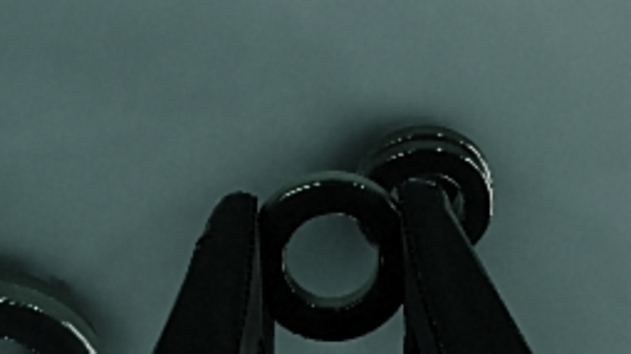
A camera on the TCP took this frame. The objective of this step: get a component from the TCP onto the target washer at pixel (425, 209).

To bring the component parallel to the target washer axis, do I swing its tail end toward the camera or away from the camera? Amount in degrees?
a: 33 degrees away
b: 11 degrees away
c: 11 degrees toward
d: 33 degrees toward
b

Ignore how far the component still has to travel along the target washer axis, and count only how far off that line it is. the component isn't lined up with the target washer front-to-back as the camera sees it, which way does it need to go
back, away from the camera

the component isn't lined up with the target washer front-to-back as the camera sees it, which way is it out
forward, toward the camera

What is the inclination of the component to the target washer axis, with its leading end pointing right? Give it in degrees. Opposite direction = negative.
-1

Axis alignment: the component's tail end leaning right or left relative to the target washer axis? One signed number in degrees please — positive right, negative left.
1
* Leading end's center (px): (330, 251)
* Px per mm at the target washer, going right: 7.2
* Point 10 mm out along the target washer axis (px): (438, 265)
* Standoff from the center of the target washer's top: 16.3 mm
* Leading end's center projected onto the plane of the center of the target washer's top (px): (325, 160)
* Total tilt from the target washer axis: 11 degrees
